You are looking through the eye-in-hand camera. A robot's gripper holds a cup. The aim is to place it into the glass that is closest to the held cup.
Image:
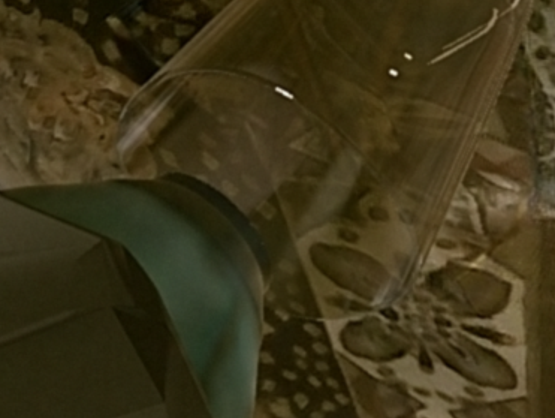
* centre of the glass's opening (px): (255, 208)
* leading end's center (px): (207, 237)
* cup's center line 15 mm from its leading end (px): (160, 283)
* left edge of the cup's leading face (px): (150, 184)
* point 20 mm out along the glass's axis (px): (205, 280)
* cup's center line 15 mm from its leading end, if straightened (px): (168, 290)
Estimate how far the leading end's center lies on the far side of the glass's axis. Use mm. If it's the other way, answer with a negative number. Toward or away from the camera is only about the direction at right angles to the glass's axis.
7.7
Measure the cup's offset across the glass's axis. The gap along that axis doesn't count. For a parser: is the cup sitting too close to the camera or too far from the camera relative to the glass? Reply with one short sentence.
It is too far from the camera.
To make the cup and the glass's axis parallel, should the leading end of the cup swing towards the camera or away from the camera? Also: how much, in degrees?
towards, 1°
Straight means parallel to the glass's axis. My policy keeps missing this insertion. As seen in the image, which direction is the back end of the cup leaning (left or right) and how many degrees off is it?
Left, 8 degrees
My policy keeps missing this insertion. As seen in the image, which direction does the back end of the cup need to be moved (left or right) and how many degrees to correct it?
Right, 8 degrees
